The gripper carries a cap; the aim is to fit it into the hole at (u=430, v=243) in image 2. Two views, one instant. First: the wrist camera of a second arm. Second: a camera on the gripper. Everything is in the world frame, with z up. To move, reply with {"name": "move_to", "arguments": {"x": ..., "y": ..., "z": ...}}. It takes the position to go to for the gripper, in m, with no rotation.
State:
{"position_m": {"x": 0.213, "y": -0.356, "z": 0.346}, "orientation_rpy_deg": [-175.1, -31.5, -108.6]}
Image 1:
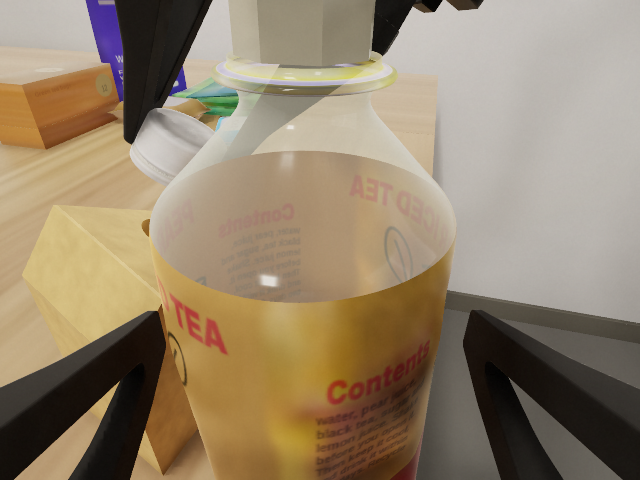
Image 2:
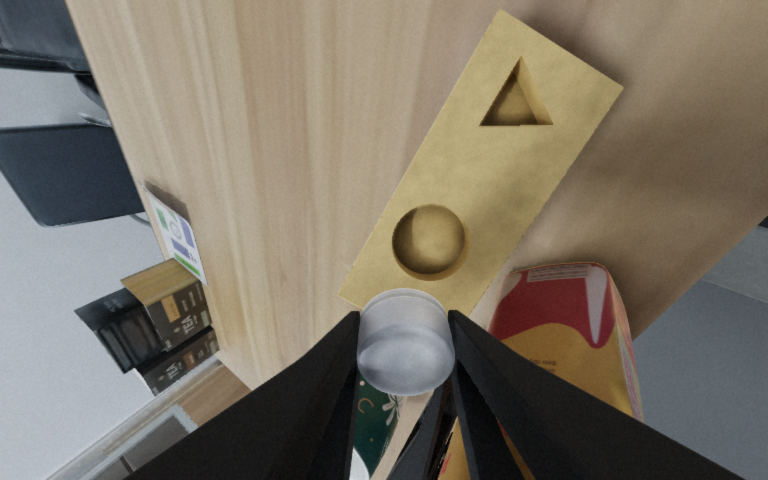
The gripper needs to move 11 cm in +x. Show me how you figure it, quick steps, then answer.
Now at {"x": 0.213, "y": -0.356, "z": 0.346}
Move by {"x": 0.110, "y": 0.000, "z": 0.000}
x: 0.213 + 0.110 = 0.323
y: -0.356 + 0.000 = -0.356
z: 0.346 + 0.000 = 0.346
So: {"name": "move_to", "arguments": {"x": 0.323, "y": -0.356, "z": 0.346}}
